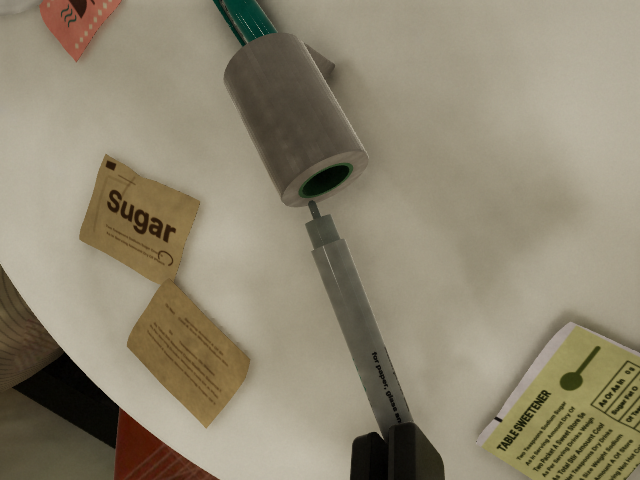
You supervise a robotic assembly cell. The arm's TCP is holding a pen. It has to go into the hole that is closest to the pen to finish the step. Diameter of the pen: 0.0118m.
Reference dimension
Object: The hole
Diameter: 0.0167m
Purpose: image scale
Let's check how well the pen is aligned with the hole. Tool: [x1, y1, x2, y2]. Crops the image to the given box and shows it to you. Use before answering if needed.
[160, 150, 390, 380]
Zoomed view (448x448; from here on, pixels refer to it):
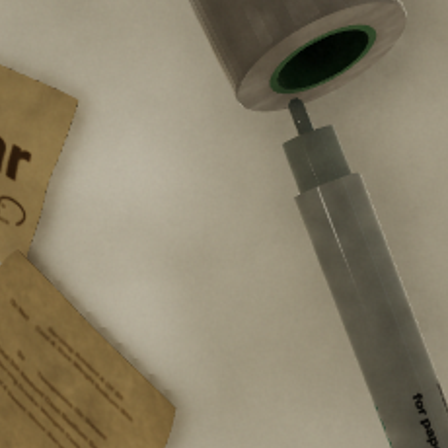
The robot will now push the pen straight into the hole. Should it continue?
Not yet. Swing the pen's tail end 7° right and 11° toward the camera, pivoting on its leading end. Shift the pen 7.3 mm right and 2.0 mm toward the camera. Then push it straight in.
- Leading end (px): [293, 98]
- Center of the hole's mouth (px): [323, 60]
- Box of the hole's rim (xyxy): [277, 29, 368, 89]
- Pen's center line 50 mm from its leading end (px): [403, 385]
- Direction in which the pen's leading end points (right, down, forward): [-0.36, -0.93, 0.07]
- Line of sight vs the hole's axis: 68°
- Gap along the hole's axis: 2.6 mm
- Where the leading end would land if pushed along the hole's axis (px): [286, 85]
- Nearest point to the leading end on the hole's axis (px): [330, 73]
